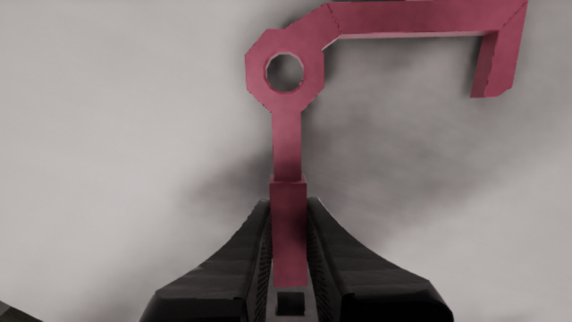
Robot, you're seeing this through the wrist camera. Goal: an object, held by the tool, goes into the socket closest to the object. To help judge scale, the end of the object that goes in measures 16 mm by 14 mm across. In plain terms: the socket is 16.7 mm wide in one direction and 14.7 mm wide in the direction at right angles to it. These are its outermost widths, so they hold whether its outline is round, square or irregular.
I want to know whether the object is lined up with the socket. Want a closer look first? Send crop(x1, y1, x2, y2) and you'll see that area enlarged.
crop(220, 142, 400, 322)
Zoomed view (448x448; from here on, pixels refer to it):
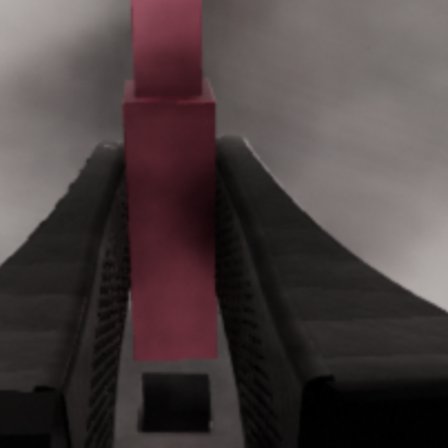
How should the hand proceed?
Swing the object's back end 10° nearer to the camera, pivoting on its leading end. Twist it 3° clockwise, as seen from its back end. Move the object 7.5 mm further from the camera. Then push it straight in.
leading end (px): x=174, y=335
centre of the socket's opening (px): x=174, y=401
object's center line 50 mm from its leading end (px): x=168, y=100
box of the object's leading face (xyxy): [133, 311, 217, 362]
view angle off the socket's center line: 36°
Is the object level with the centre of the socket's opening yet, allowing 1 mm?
no
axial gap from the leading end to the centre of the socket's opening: 29.7 mm
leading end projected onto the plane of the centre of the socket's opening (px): x=176, y=433
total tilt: 10°
